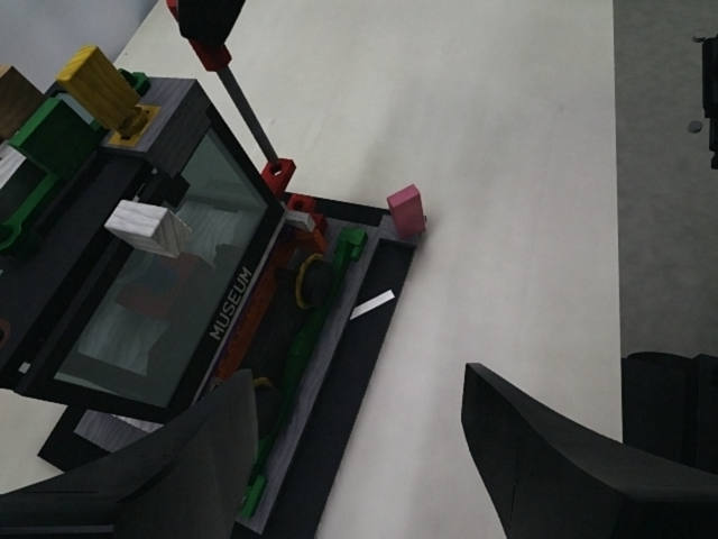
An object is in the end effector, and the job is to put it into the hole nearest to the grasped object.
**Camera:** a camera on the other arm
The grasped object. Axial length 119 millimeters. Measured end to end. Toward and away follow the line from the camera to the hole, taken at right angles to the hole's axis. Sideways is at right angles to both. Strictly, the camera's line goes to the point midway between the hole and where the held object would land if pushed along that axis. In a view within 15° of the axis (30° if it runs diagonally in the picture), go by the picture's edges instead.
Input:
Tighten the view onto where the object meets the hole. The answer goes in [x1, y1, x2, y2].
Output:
[220, 90, 340, 210]
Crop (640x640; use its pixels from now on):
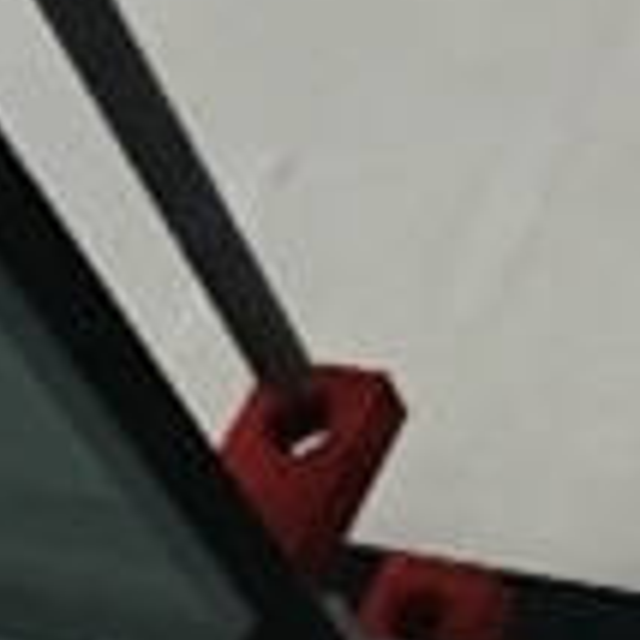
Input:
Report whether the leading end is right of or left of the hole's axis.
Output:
right
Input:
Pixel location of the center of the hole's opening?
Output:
x=295, y=423
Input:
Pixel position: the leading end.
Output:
x=298, y=396
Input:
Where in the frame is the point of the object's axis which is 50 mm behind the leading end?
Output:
x=134, y=106
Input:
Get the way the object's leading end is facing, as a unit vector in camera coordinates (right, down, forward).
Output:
[0.22, 0.47, 0.86]
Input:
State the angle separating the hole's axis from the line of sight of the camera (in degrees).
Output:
48°
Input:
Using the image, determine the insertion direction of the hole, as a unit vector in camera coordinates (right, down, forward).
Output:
[0.23, 0.46, 0.86]
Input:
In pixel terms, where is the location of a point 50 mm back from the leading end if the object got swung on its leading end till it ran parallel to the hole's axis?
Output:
x=127, y=110
